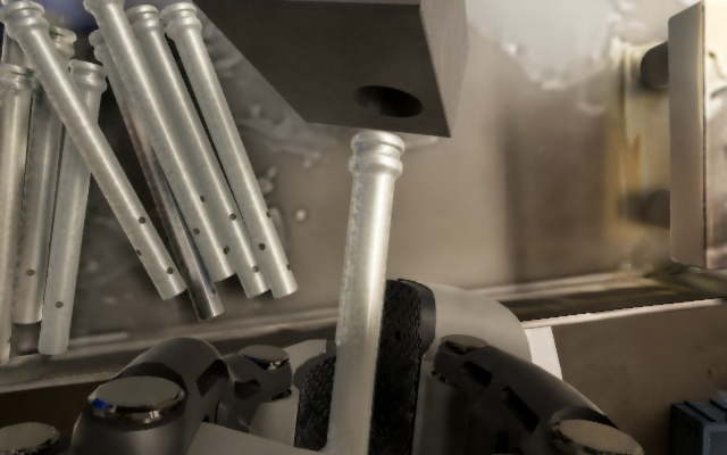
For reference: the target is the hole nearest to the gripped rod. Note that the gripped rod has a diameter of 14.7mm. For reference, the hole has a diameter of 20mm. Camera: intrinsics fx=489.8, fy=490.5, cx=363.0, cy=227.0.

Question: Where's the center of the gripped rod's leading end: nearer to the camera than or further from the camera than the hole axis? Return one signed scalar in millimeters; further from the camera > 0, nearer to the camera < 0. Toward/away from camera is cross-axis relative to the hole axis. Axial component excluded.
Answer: -0.6
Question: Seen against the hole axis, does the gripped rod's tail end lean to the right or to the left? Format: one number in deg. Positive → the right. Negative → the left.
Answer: 6
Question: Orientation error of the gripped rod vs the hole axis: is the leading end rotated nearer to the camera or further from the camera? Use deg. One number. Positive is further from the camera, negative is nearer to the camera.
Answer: 1
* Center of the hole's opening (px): [387, 102]
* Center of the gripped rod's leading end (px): [378, 139]
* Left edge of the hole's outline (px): [352, 94]
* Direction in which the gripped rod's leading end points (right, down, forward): [0.11, -0.98, 0.15]
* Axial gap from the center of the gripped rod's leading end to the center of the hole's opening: 11.3 mm
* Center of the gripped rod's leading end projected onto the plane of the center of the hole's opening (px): [386, 101]
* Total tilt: 6°
